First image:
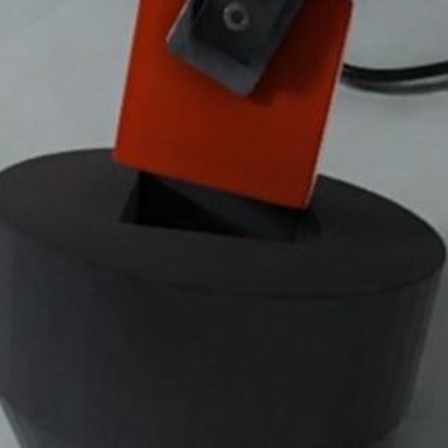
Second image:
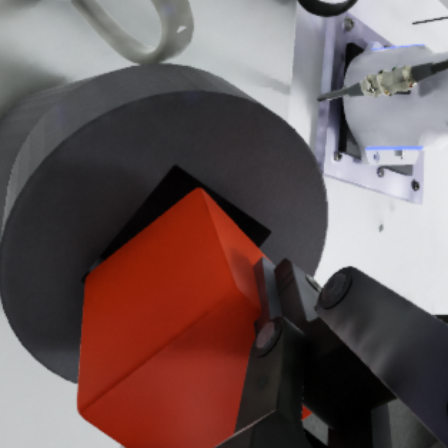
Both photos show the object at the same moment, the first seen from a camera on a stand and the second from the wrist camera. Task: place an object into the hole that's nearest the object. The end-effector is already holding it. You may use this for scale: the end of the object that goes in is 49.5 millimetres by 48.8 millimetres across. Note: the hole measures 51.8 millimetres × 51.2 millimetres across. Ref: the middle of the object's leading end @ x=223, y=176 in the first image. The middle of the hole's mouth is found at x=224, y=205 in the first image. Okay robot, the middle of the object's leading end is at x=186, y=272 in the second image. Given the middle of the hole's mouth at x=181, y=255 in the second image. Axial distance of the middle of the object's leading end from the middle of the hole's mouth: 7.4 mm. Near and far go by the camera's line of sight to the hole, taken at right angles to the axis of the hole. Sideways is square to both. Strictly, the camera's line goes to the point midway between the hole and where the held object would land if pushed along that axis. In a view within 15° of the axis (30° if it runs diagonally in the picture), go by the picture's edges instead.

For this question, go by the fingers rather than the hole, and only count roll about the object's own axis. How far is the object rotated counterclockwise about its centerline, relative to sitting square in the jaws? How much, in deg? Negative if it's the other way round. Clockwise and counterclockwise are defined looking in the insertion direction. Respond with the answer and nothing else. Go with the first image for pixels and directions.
-11
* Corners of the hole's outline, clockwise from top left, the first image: x=139, y=169, x=307, y=191, x=327, y=248, x=118, y=222
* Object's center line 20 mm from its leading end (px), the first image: x=239, y=103
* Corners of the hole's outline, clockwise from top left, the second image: x=174, y=163, x=272, y=231, x=187, y=335, x=79, y=281
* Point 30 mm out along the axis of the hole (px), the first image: x=239, y=95
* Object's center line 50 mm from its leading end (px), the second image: x=215, y=402

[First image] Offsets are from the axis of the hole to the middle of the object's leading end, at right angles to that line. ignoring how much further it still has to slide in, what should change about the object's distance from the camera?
make it closer

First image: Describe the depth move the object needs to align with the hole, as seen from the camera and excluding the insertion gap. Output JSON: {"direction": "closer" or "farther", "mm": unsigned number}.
{"direction": "closer", "mm": 2}
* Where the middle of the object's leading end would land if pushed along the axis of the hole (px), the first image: x=220, y=202

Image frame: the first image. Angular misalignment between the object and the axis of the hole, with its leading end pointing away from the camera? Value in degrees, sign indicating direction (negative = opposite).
-7

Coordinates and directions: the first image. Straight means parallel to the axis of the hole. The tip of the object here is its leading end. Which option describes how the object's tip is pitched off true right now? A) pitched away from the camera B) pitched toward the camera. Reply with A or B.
B
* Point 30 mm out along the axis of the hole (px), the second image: x=208, y=311

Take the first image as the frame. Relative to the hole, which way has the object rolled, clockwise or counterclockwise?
Clockwise
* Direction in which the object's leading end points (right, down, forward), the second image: [-0.18, -0.31, 0.93]

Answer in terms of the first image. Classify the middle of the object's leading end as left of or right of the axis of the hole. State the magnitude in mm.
Left, 1 mm
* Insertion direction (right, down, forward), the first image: [-0.16, 0.92, 0.36]

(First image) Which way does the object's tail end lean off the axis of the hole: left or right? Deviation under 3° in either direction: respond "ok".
Right
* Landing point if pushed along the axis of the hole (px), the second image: x=180, y=260
